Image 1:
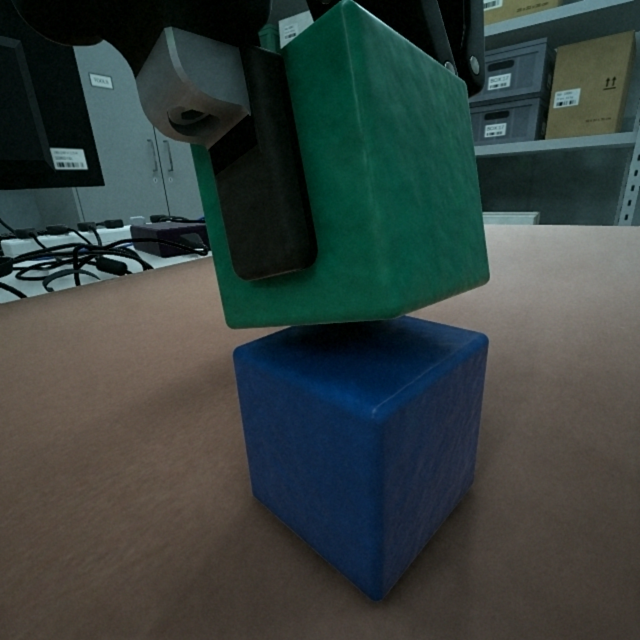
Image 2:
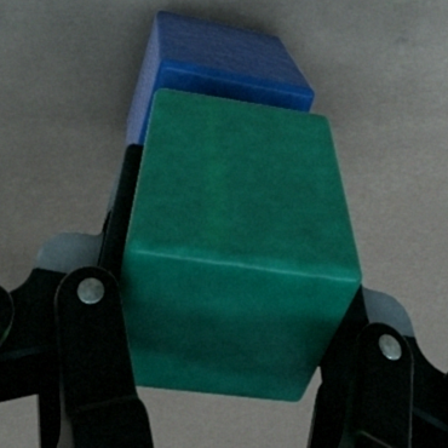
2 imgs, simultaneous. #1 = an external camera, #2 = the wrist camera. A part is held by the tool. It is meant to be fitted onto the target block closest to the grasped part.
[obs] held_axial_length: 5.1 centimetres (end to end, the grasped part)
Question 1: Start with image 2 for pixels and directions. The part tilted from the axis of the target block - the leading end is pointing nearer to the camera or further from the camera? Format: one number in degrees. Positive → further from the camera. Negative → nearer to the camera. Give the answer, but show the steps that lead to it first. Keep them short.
Leading end at [226, 162]
50 mm back along its center line: [223, 333]
If it were straight, that would be at [259, 294]
The difference has a component of 33.3 px further from the camera
At about 3.64 px/mm, that's 33.3 / 3.64 = 9.1 mm
Its tail end leans asin(9.1 / 50) = 10° that way, so its leading end points nearer to the camera
Final answer: -10
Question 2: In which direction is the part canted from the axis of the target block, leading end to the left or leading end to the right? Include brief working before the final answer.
Leading end at [226, 162]
50 mm back along its center line: [223, 333]
If it were straight, that would be at [259, 294]
The difference has a component of 44.7 px to the left
At about 4.68 px/mm, that's 44.7 / 4.68 = 9.6 mm
Its tail end leans asin(9.6 / 50) = 11° that way, so its leading end points to the right
Final answer: right
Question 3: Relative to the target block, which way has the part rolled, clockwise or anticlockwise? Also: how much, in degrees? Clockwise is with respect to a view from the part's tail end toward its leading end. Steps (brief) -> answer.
Across its leading end, its midline runs from [143, 150] to [305, 175]
Matched to the target block, that would run from [145, 144] to [303, 179]
So it's rolled about 5° anticlockwise
Final answer: anticlockwise, 5°
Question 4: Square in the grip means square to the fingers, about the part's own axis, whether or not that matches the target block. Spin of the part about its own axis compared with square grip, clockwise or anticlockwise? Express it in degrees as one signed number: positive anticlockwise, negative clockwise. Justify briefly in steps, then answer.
Across its leading end, its midline runs from [143, 150] to [305, 175]
Square in the fingers, that would run from [145, 143] to [302, 181]
So it's rolled about 6° anticlockwise
Final answer: 6
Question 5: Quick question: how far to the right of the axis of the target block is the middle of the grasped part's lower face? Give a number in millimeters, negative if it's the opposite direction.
0.5
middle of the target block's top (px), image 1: [360, 339]
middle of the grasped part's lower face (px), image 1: [360, 307]
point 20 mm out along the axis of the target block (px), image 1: [359, 264]
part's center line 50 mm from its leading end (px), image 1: [327, 103]
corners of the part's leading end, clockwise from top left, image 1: [224, 331], [343, 301], [492, 284], [397, 320]
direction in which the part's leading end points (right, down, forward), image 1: [0.17, 0.98, 0.11]
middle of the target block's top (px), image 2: [220, 147]
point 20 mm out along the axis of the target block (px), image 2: [230, 186]
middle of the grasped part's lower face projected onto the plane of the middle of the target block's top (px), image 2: [222, 146]
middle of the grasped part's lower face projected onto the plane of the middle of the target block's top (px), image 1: [361, 340]
